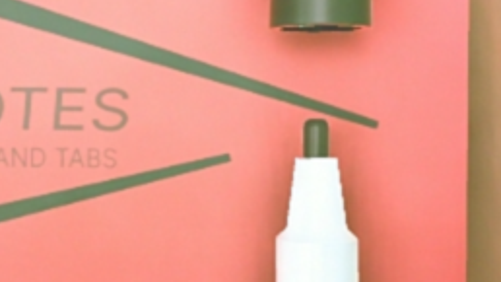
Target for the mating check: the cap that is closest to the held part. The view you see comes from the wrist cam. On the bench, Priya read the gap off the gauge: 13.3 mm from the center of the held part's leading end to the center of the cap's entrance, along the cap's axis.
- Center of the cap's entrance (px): (320, 28)
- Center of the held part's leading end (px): (316, 118)
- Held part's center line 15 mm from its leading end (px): (316, 218)
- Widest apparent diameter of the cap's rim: 84 px
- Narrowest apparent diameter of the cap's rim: 7 px
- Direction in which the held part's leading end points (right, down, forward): [0.00, -1.00, 0.01]
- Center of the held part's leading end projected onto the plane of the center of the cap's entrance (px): (316, 29)
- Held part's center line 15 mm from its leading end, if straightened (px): (315, 218)
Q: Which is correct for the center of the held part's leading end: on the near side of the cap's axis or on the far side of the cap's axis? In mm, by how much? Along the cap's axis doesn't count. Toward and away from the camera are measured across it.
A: Unclear from this view: probably between 2.0 mm to the near side and 13.0 mm to the far side. A closer look or another angle would help.
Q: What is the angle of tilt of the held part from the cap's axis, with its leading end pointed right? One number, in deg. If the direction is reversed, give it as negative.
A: -0.5
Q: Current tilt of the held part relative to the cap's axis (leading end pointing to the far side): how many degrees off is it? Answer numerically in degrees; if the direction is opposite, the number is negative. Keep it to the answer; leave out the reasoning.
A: 0.4
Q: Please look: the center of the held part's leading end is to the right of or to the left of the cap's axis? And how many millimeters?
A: 0.5 mm left
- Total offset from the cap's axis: 2.1 mm
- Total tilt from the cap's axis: 0.7 degrees
